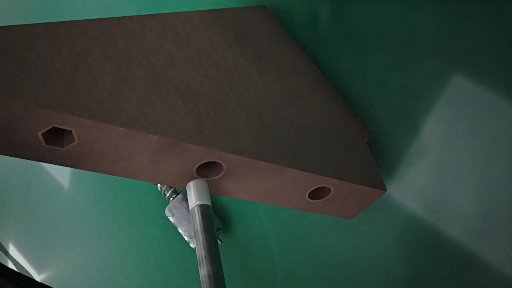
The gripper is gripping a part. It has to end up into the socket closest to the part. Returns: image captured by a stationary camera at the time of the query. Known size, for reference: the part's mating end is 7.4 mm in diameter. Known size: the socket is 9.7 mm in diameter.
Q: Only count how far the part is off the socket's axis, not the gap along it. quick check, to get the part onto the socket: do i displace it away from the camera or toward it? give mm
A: toward the camera, 3.2 mm
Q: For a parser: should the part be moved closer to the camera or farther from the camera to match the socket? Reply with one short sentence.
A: It should be moved closer to the camera.
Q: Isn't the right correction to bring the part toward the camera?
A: Yes
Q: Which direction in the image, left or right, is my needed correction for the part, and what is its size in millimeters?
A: Right, 5.2 mm
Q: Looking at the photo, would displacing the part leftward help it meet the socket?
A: No
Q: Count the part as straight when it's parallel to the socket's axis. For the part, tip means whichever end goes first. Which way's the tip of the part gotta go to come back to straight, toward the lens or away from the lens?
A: Away
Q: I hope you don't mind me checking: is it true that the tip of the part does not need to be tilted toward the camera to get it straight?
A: Yes
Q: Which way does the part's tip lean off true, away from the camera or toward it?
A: Toward
